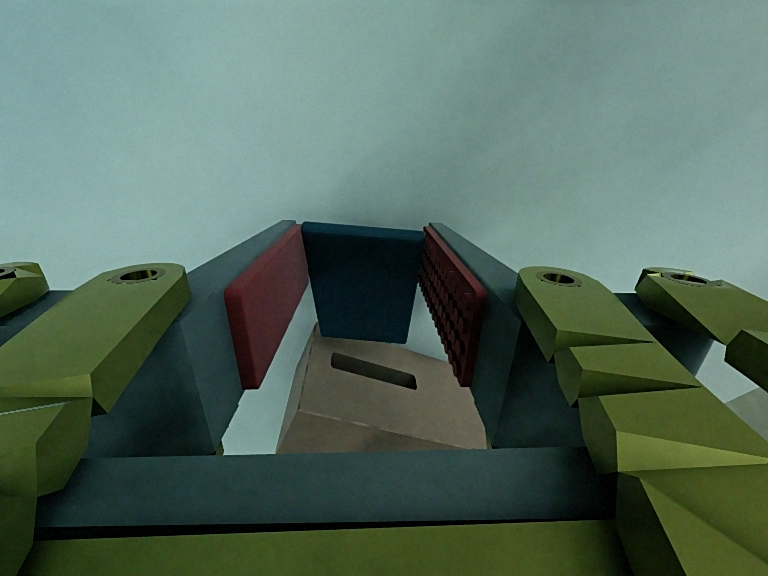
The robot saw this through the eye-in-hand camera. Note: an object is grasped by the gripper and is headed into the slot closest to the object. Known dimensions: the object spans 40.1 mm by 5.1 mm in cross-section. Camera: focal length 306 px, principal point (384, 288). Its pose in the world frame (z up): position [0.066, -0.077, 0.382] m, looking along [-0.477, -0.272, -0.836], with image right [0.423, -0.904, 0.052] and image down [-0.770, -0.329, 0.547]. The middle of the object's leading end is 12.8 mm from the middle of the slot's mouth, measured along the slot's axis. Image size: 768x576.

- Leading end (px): (363, 337)
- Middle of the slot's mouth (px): (375, 371)
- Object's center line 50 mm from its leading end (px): (363, 257)
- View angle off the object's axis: 33°
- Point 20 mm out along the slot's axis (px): (393, 342)
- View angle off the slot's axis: 47°
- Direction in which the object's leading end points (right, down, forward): [-0.04, 0.67, 0.74]
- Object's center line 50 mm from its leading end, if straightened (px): (413, 247)
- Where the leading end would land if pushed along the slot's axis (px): (353, 355)

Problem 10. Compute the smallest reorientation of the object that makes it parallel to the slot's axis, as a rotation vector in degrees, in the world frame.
[0, 15, -22]

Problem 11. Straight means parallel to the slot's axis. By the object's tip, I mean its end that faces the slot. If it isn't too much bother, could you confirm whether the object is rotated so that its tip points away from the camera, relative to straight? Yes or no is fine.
Yes

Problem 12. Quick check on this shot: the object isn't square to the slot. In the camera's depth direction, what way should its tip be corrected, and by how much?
Toward the camera, 23°

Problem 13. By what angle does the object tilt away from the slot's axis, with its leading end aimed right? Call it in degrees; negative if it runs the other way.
14

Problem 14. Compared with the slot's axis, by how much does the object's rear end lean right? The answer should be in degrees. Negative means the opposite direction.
-14

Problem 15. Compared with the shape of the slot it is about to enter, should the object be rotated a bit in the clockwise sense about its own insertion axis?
No

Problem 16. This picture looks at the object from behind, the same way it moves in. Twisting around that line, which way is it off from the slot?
Clockwise.

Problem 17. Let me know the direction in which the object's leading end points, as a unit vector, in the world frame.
[-0.89, -0.38, -0.26]

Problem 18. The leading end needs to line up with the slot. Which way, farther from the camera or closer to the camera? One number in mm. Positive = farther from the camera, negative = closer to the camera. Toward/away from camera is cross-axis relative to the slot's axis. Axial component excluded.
-1.6

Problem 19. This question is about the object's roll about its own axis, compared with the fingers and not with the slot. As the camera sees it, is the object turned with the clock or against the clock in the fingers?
with

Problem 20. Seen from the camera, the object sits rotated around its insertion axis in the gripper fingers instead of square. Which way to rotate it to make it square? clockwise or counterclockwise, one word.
counterclockwise

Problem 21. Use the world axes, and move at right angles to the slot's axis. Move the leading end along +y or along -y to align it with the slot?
-y

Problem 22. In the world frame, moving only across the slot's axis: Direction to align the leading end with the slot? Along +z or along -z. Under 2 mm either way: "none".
+z
